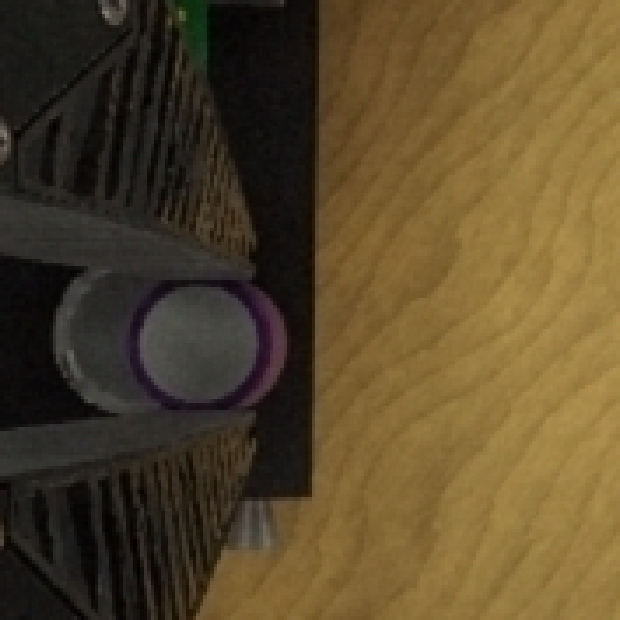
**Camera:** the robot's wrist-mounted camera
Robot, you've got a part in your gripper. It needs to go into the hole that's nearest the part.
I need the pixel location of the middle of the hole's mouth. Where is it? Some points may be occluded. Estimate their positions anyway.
(141, 334)
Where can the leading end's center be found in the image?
(218, 344)
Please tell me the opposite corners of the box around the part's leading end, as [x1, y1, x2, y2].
[148, 276, 287, 413]
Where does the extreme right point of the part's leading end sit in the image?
(287, 343)
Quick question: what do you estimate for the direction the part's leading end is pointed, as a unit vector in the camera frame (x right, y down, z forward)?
[-0.04, 0.05, 1.00]
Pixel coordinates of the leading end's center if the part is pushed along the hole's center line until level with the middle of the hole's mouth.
(217, 342)
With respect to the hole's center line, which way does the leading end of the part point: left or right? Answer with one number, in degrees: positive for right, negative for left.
14
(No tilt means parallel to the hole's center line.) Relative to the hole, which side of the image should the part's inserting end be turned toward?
Left
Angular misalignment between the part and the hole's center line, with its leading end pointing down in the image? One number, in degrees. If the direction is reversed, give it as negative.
2
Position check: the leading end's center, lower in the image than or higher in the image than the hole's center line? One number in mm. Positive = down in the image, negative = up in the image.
1.2
